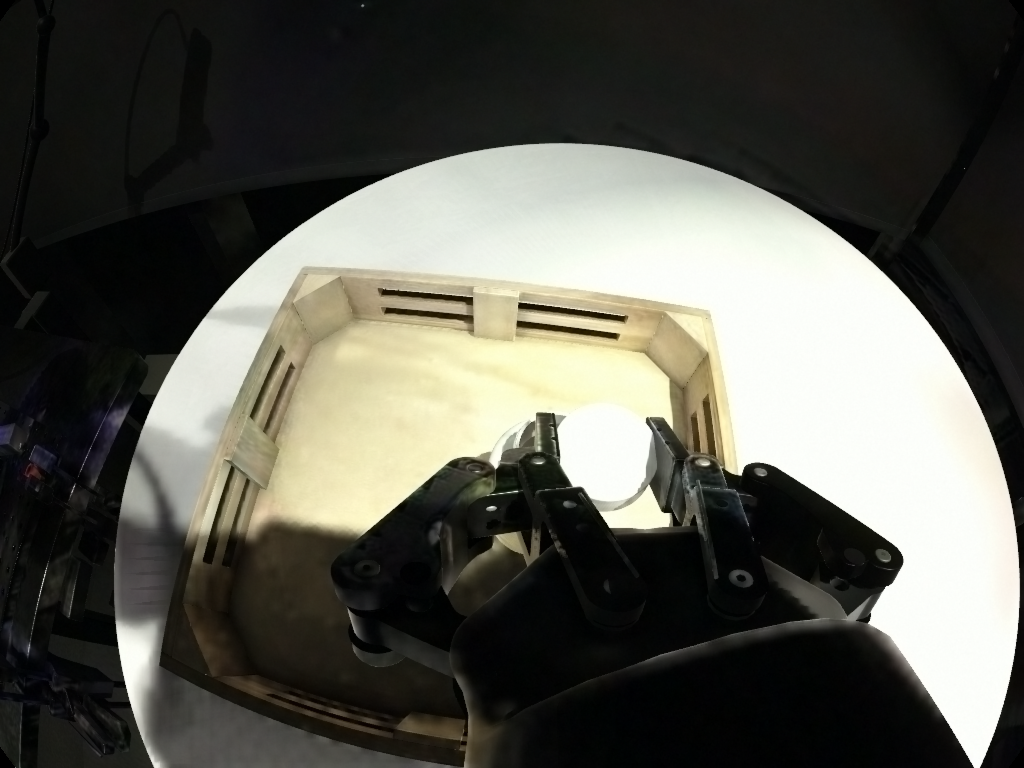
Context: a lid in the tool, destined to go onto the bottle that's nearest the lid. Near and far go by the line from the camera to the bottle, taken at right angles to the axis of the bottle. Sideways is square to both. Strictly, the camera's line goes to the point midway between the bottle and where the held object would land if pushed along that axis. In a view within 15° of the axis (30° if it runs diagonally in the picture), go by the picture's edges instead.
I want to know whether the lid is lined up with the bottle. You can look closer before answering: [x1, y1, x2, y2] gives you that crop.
[430, 330, 690, 590]
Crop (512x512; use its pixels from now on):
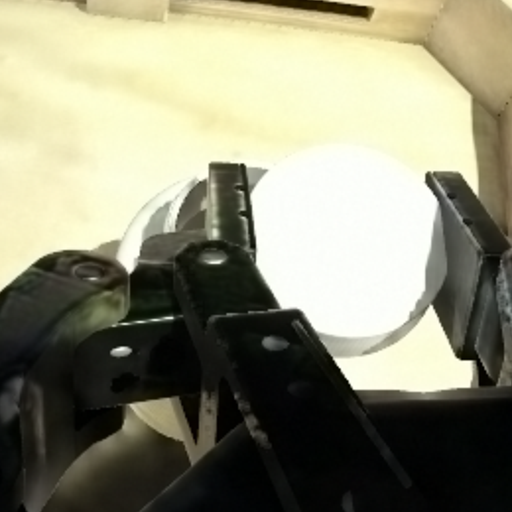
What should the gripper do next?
Tilt the lid's rear end 3.5 degrees to the right, pivoting on its leading end. Shift the lid 17.4 mm to the left and 0.6 mm away from the viewer. Then push it straight on.
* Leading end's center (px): (337, 260)
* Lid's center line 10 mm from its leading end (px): (346, 237)
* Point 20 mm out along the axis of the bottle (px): (268, 189)
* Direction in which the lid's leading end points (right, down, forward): [0.00, 0.57, 0.82]
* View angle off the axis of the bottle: 25.3 degrees
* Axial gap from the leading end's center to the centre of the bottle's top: 6.8 mm
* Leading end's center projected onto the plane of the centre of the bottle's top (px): (329, 272)
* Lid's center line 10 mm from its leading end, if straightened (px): (349, 239)
